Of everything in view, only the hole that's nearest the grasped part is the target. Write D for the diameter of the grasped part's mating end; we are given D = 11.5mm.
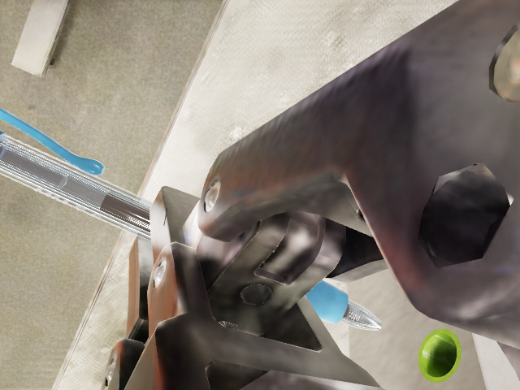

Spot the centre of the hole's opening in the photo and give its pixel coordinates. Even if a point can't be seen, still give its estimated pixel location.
(438, 354)
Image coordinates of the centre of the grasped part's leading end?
(379, 326)
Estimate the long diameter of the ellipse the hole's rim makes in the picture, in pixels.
45
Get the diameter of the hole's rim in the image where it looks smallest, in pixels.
34
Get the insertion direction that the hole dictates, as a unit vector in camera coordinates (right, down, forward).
[0.84, 0.46, 0.29]
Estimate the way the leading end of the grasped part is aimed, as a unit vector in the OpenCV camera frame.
[0.89, 0.43, 0.15]
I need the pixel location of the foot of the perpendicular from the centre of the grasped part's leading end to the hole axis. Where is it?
(382, 327)
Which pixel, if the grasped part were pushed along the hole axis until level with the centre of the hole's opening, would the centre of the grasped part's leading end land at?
(434, 353)
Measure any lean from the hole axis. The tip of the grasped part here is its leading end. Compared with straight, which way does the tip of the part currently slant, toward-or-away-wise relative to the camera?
Toward the camera
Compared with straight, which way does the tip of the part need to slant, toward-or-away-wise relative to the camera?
Away from the camera
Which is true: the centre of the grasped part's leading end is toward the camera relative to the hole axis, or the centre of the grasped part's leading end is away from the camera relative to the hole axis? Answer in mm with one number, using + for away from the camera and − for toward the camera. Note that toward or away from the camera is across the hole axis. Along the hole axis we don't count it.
1.7
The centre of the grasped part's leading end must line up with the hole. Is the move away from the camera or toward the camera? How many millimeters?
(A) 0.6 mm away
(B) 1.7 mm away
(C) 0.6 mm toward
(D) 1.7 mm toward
D
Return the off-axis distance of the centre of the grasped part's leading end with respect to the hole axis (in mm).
1.7
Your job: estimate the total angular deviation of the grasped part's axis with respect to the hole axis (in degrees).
9
